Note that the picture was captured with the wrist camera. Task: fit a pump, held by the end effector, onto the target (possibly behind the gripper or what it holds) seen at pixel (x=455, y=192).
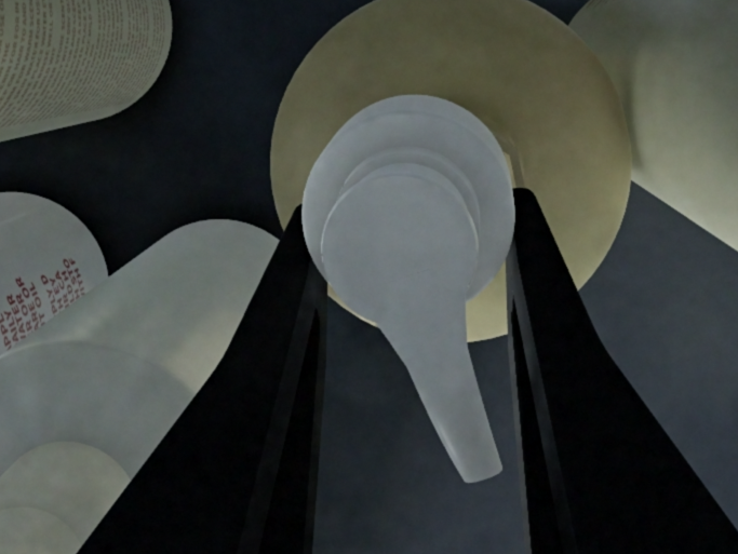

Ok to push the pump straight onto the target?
No. Tilt the pump's rear end 2° up in the image, pivoting on its leading end. Move the pump 0.6 cm right and 0.2 cm down in the image. Then push it straight on.
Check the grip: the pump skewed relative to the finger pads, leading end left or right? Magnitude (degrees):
1° right
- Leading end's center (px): [414, 190]
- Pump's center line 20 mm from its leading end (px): [407, 216]
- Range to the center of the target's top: 16.4 cm
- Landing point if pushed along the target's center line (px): [415, 181]
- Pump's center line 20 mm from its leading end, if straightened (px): [412, 211]
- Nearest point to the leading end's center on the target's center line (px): [456, 201]
